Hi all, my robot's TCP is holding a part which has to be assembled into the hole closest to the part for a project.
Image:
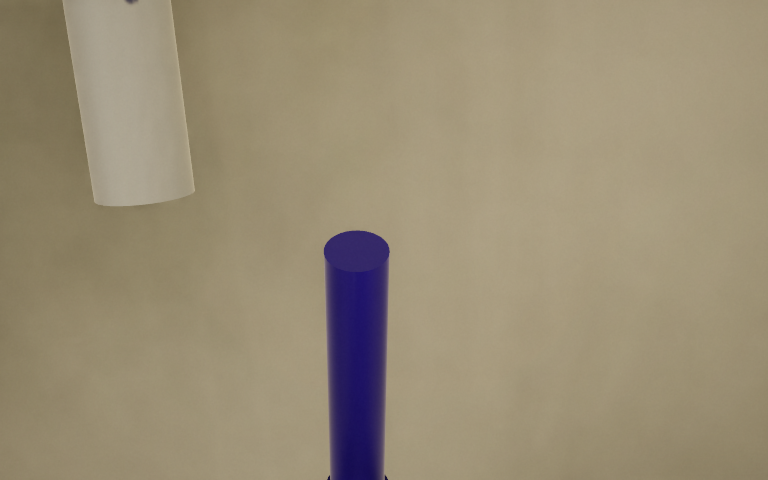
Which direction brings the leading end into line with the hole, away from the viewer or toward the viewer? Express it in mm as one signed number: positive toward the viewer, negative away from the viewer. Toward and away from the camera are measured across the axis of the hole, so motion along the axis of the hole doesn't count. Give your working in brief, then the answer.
Leading end at [356, 250], hole at [145, 195]
Gap along the axis ≈ 7.0 mm
Pushed straight in, it lands at [350, 174]
Its miss has a component of 1.4 px away from the viewer
Scale that way ≈ 1.99 px/mm
Offset = 1.4 / 1.99 = 0.7 mm
So: +0.7

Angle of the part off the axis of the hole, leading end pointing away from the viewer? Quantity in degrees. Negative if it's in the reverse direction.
-24

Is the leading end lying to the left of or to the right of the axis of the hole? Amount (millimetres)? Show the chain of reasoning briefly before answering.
Leading end at [356, 250], hole at [145, 195]
Gap along the axis ≈ 7.0 mm
Pushed straight in, it lands at [350, 174]
Its miss has a component of 206.4 px to the right
Scale that way ≈ 11.7 px/mm
Offset = 206.4 / 11.7 = 17.6 mm
So: Right, 17.6 mm

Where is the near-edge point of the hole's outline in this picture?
[140, 203]

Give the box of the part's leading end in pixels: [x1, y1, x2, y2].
[323, 230, 389, 272]

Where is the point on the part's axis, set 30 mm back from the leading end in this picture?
[357, 455]

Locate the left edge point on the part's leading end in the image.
[323, 254]

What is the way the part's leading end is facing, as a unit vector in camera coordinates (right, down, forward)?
[0.02, -0.78, -0.62]

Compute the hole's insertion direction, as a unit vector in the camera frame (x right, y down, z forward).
[-0.07, -0.97, -0.25]

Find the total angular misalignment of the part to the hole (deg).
24 degrees
